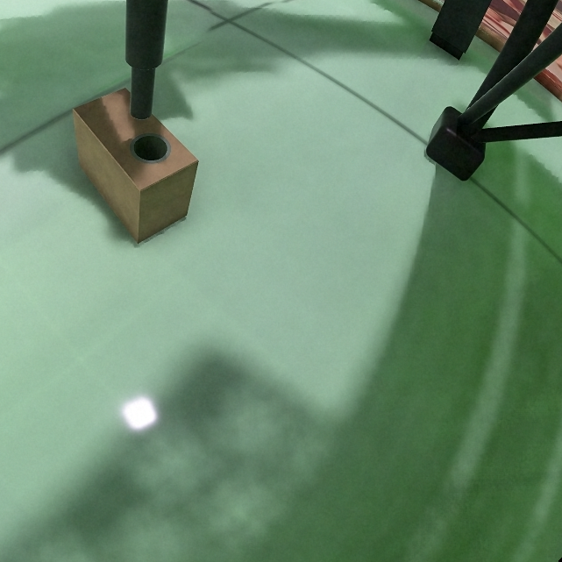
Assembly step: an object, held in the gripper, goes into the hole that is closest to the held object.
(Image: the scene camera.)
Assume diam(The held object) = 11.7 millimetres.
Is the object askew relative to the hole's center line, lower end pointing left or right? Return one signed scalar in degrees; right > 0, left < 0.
-1

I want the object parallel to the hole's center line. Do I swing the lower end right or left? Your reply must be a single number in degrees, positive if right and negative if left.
+1

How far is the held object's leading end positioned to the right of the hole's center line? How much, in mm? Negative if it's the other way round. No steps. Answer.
-4.1

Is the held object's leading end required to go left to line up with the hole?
No

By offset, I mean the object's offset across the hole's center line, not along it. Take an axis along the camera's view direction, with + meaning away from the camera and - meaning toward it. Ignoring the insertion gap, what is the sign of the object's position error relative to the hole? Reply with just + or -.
+

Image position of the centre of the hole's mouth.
(150, 147)

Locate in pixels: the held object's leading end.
(141, 113)

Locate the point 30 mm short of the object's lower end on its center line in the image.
(144, 39)

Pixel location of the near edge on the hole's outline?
(149, 160)

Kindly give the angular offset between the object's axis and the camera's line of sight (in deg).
48°

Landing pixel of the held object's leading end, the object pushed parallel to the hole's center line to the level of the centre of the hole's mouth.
(139, 144)

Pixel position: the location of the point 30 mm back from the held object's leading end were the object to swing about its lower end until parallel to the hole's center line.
(144, 39)
